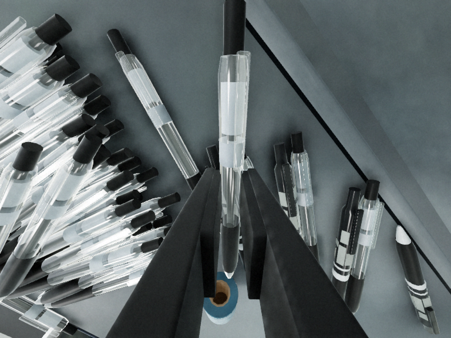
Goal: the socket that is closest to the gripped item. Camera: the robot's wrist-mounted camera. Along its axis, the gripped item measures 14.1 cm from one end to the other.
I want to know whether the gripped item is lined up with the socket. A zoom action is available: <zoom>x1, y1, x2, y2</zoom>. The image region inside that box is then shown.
<zoom>170, 230, 270, 330</zoom>
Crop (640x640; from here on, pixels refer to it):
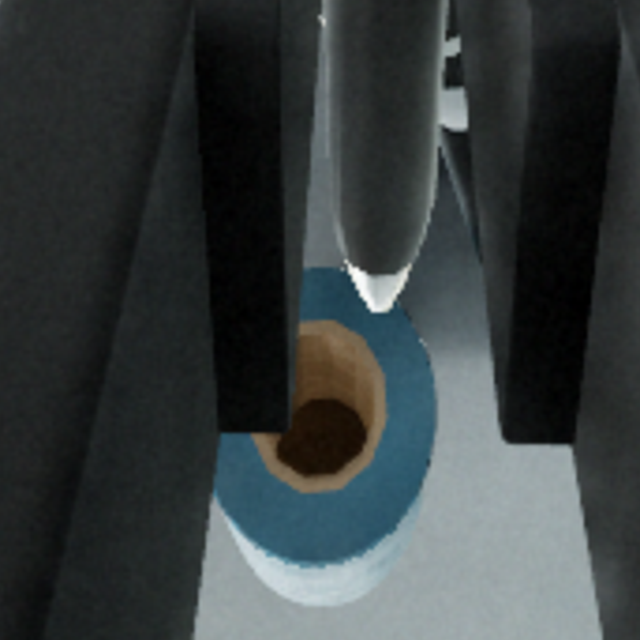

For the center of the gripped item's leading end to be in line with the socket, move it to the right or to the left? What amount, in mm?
6.6 mm left

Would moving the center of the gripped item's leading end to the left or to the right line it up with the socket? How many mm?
6.6 mm left

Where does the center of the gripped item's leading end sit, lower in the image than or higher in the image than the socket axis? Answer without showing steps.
Higher

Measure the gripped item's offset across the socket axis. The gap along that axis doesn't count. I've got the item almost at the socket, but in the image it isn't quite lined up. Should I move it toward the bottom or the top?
bottom

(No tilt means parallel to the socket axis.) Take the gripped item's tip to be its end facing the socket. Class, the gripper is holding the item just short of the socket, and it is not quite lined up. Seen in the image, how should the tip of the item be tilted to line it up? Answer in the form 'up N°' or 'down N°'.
up 11°

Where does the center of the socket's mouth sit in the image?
(317, 401)

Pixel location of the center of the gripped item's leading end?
(378, 302)

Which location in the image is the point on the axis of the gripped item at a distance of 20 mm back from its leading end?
(380, 197)

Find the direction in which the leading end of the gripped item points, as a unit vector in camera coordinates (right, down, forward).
[0.00, 0.87, 0.49]

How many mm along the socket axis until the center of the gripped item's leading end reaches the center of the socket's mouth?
Can't tell exactly from nearly end-on: about 0 to 10 mm. A side view would settle it.

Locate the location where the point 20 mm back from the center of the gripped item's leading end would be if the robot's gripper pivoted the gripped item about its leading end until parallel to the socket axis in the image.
(381, 239)

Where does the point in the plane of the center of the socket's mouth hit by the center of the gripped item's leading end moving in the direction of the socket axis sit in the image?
(378, 307)
